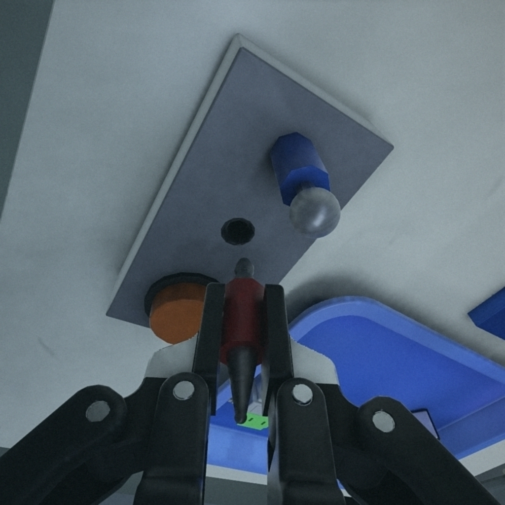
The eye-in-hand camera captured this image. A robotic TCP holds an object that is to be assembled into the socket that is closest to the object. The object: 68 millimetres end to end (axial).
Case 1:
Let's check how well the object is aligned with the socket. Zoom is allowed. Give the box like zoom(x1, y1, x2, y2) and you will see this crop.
zoom(180, 160, 320, 300)
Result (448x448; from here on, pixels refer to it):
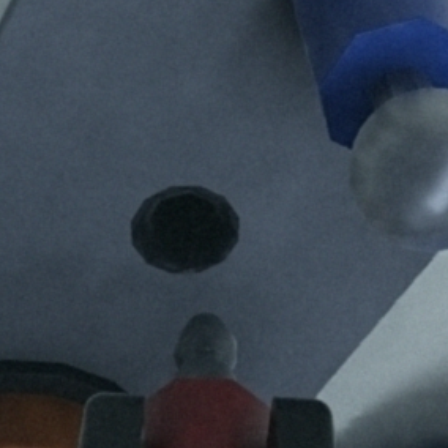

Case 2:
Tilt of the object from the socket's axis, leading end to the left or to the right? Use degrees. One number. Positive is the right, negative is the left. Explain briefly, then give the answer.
Leading end at [206, 325]
10 mm back along its center line: [204, 378]
If it were straight, that would be at [210, 377]
The difference has a component of 6.1 px to the left
At about 7.99 px/mm, that's 6.1 / 7.99 = 0.8 mm
Its tail end leans asin(0.8 / 10) = 5° that way, so its leading end points to the right
=> 5

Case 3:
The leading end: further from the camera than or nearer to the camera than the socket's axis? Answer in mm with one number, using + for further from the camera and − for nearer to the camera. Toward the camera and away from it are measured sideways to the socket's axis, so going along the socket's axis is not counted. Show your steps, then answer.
Leading end at [206, 325], socket at [185, 230]
Gap along the axis ≈ 14.9 mm
Pushed straight in, it lands at [199, 257]
Its miss has a component of 27.6 px further from the camera
Scale that way ≈ 5.71 px/mm
Offset = 27.6 / 5.71 = 4.8 mm
=> 4.8

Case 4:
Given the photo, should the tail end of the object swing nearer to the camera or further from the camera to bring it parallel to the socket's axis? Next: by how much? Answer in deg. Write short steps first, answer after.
Leading end at [206, 325]
10 mm back along its center line: [204, 378]
If it were straight, that would be at [210, 377]
The difference has a component of 0.4 px further from the camera
At about 5.81 px/mm, that's 0.4 / 5.81 = 0.1 mm
Its tail end leans asin(0.1 / 10) = 1° that way, so its leading end points nearer to the camera
=> 1 degree nearer
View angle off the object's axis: 41 degrees
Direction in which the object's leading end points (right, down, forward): [0.00, -0.64, 0.77]
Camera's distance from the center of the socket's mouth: 16.0 cm
